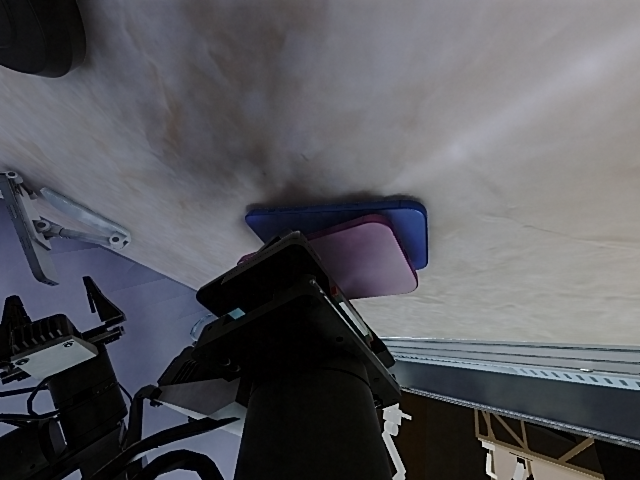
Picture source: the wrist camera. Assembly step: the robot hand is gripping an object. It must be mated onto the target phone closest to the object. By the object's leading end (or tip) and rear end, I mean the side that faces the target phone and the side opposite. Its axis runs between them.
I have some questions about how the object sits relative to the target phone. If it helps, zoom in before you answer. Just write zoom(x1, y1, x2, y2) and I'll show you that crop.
zoom(200, 60, 510, 370)
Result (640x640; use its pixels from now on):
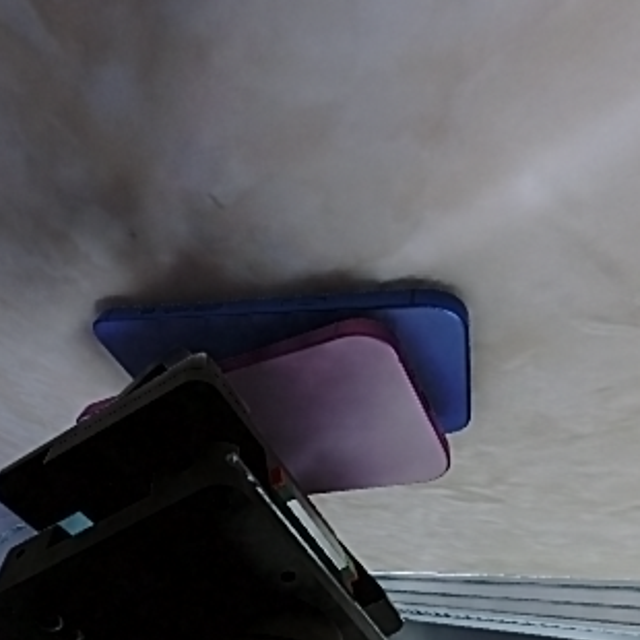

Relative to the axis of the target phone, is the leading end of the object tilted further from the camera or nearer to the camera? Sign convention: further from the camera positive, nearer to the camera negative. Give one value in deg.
13

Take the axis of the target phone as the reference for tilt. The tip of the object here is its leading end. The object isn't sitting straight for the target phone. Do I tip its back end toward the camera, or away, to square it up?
Away

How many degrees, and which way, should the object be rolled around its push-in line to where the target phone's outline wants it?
15° clockwise.
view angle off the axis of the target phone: 57 degrees
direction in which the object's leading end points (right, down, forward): [0.27, -0.65, 0.71]
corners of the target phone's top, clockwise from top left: (78, 319), (468, 302), (470, 439), (161, 414)
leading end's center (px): (243, 431)

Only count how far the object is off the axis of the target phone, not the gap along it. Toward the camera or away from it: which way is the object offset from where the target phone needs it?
Away

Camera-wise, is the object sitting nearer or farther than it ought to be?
farther
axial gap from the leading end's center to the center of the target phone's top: 18 mm
